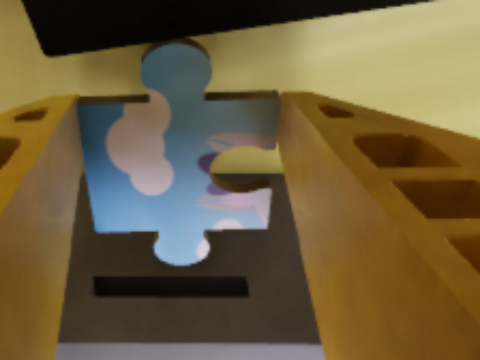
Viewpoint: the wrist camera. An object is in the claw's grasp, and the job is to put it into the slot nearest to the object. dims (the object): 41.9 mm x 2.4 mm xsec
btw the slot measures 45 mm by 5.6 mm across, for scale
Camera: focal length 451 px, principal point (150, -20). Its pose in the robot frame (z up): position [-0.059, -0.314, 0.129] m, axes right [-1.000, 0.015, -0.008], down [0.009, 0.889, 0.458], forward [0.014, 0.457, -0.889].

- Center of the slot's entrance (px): (169, 286)
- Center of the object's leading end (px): (181, 260)
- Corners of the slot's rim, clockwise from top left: (93, 276), (246, 276), (250, 297), (90, 296)
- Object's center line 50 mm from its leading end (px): (177, 118)
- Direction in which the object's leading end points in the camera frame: [0.05, 0.88, 0.46]
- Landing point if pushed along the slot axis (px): (180, 301)
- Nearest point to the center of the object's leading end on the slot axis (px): (170, 245)
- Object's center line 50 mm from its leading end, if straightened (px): (186, 116)
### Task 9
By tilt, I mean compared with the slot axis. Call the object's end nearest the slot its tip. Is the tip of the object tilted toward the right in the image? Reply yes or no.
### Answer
yes
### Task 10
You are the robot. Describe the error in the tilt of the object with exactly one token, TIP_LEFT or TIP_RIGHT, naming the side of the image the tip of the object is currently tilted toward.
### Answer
TIP_RIGHT
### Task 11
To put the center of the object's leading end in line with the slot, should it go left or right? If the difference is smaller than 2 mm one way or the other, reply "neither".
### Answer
Left
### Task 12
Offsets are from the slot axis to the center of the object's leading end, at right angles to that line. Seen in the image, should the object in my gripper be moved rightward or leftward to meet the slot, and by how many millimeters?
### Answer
Leftward, 3.1 mm
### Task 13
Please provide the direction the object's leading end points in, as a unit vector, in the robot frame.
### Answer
[-0.04, 1.00, -0.01]
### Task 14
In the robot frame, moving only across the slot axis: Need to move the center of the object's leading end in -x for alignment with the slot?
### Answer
No
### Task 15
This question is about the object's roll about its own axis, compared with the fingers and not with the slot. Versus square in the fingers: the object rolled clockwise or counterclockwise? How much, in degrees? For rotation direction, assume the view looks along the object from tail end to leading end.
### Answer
Counterclockwise, 1 degree
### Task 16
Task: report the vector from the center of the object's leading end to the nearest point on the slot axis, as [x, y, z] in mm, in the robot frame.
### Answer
[2.9, 0.0, -3.9]
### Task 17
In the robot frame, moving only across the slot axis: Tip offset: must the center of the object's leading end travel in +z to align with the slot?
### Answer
No
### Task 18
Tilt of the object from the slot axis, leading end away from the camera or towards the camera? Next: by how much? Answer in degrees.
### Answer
Away, 1 degree
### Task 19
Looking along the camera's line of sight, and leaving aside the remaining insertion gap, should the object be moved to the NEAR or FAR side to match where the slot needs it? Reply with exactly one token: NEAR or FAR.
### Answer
FAR
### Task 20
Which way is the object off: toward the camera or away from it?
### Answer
Toward the camera, 3.7 mm.
